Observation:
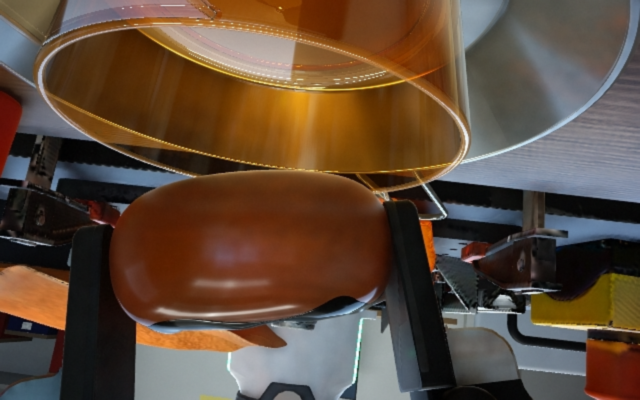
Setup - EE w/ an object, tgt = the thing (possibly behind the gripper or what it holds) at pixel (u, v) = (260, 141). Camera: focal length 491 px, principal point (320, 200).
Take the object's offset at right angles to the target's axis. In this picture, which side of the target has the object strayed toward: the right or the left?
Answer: It has strayed toward the right.
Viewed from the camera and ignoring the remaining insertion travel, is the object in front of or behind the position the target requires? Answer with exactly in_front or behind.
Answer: behind
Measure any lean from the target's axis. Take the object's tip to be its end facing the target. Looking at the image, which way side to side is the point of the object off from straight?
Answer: Left
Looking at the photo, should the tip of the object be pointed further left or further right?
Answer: It should be pointed further right.
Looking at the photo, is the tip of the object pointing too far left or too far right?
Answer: It's pointing too far left.
